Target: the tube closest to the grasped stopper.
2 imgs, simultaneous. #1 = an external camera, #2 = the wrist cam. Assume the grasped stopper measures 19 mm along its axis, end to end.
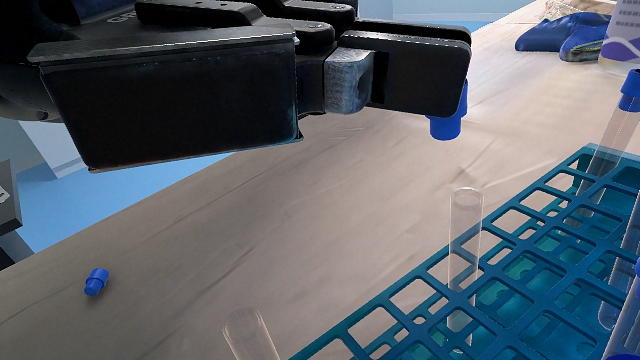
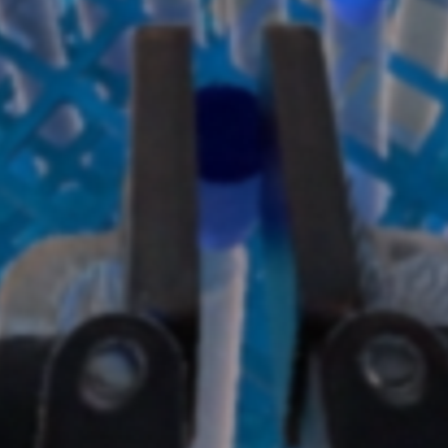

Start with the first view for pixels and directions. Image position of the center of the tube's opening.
(466, 196)
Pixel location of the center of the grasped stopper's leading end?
(445, 134)
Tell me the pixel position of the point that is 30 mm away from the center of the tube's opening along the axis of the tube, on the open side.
(470, 124)
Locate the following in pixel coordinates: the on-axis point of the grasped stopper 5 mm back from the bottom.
(445, 121)
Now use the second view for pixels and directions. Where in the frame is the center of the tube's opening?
(206, 258)
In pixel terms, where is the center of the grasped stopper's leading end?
(218, 215)
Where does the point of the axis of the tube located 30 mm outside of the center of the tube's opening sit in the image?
(210, 143)
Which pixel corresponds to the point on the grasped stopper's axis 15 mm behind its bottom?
(222, 149)
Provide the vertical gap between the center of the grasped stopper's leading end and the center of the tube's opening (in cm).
2.68 cm
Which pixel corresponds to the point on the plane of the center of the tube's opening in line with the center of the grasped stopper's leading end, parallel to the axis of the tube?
(213, 315)
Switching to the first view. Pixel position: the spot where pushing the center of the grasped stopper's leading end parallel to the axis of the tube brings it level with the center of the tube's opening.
(444, 196)
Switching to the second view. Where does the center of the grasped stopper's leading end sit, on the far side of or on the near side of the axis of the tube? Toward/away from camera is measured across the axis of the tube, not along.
near side
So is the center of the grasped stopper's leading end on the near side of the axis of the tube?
yes
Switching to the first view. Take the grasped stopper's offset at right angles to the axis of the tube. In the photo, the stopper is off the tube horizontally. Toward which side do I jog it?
The right side
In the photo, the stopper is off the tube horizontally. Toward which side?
The left side
